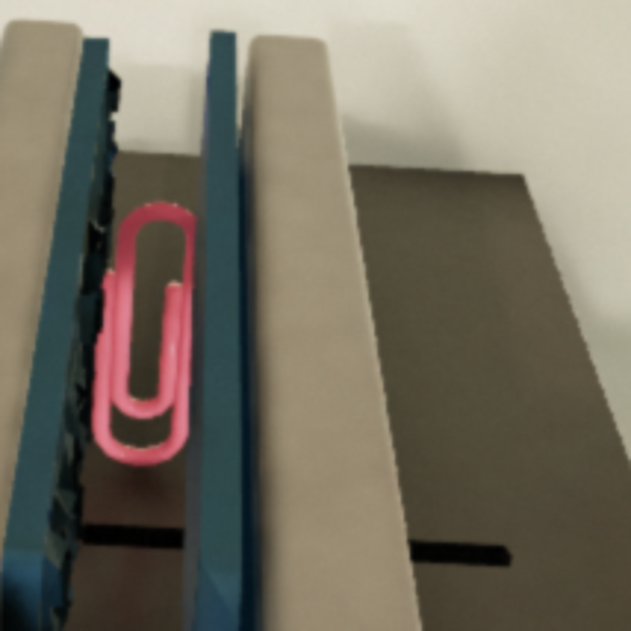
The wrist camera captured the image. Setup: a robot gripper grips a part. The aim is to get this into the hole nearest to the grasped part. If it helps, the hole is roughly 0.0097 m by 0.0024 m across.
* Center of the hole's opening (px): (136, 536)
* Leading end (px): (138, 462)
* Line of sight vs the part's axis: 43 degrees
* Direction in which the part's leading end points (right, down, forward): [-0.04, 0.84, 0.54]
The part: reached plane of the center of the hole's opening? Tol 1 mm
Yes
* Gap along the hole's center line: 0.0007 m
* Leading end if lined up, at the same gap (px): (136, 530)
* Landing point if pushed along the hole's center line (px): (137, 468)
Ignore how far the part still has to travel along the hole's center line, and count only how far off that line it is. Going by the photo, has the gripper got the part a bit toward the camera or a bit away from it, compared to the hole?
A bit away from the camera, 8.1 mm.
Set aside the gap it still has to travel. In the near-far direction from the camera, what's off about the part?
It's too far from the camera.
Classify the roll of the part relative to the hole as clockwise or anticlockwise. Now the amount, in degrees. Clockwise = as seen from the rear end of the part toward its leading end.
1 degree clockwise
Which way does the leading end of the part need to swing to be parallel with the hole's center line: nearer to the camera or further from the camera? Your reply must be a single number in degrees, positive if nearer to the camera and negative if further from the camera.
4
